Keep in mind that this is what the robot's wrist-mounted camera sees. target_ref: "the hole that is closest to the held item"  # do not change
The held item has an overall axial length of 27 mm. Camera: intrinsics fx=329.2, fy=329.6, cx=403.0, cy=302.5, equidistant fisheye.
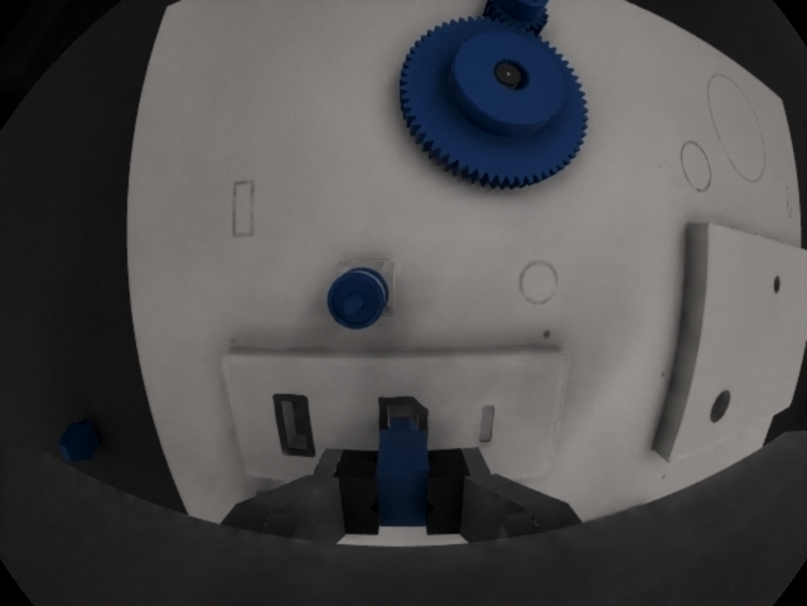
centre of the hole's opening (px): [403, 429]
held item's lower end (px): [402, 438]
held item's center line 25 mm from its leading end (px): [402, 496]
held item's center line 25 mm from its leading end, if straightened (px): [403, 491]
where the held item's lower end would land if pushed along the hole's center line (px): [402, 429]
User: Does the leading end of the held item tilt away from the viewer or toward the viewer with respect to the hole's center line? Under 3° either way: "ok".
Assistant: toward
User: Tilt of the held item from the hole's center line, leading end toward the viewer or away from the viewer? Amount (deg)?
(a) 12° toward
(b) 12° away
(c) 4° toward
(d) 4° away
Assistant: c
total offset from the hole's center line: 0 mm
